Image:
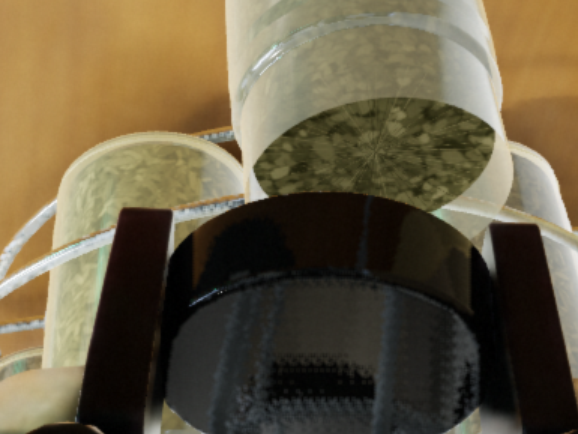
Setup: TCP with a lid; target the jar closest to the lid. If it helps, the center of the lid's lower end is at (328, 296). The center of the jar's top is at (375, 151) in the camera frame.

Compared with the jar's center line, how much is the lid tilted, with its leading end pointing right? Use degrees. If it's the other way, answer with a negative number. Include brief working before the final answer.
Leading end at (328, 296)
10 mm back along its center line: (326, 359)
If it were straight, that would be at (334, 359)
The difference has a component of 8.5 px left
At about 7.64 px/mm, that's 8.5 / 7.64 = 1.1 mm
Its tail end leans asin(1.1 / 10) = 6° that way, so its leading end points right
Answer: 6

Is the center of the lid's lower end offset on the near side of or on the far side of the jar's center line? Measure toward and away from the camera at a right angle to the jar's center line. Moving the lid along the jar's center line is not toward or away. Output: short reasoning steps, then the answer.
Leading end at (328, 296), jar at (375, 151)
Gap along the axis ≈ 23.4 mm
Pushed straight on, it lands at (315, 167)
Its miss has a component of 7.9 px to the far side
Scale that way ≈ 4.35 px/mm
Offset = 7.9 / 4.35 = 1.8 mm
Answer: far side

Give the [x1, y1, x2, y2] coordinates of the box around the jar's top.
[252, 65, 494, 227]

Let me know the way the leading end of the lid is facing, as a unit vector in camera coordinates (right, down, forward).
[-0.05, -0.68, 0.73]
